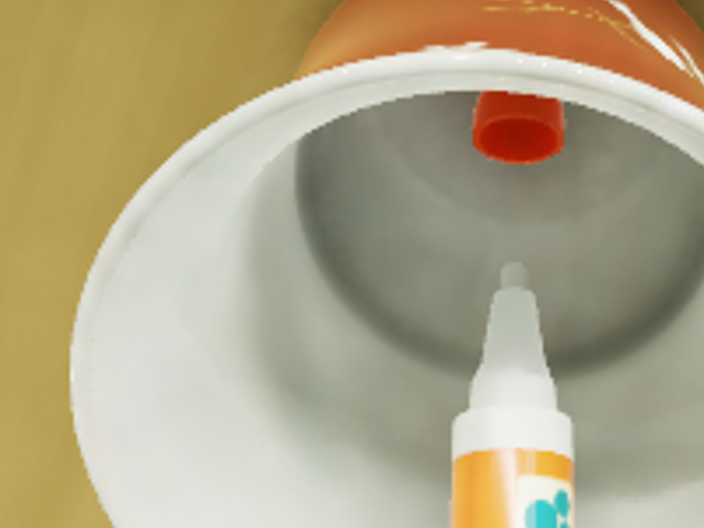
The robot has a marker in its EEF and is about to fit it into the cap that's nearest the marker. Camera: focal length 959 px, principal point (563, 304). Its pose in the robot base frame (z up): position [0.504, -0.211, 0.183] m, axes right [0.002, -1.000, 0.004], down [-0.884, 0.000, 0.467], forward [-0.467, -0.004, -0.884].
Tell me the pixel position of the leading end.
(514, 265)
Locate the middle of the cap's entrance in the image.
(518, 139)
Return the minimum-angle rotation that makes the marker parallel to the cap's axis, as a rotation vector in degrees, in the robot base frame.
[0, -2, 0]
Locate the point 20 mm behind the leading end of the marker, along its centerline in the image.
(513, 391)
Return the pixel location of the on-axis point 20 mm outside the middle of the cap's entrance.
(516, 251)
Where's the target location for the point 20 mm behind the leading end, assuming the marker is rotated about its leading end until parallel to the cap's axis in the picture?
(511, 392)
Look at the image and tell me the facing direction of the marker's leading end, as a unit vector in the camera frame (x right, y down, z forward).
[-0.01, -0.92, 0.40]
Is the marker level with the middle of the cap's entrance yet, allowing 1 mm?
No
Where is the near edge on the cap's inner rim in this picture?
(519, 117)
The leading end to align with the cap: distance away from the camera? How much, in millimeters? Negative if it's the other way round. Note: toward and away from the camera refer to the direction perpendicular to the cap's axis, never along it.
2.4
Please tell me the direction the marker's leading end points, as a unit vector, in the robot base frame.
[0.62, 0.01, -0.78]
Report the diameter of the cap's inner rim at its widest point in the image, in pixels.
78
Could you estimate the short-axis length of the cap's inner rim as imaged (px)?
41
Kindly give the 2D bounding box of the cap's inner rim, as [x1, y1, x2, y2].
[479, 118, 557, 159]
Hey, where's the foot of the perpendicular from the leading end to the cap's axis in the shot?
(516, 271)
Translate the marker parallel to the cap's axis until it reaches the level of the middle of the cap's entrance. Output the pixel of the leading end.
(516, 131)
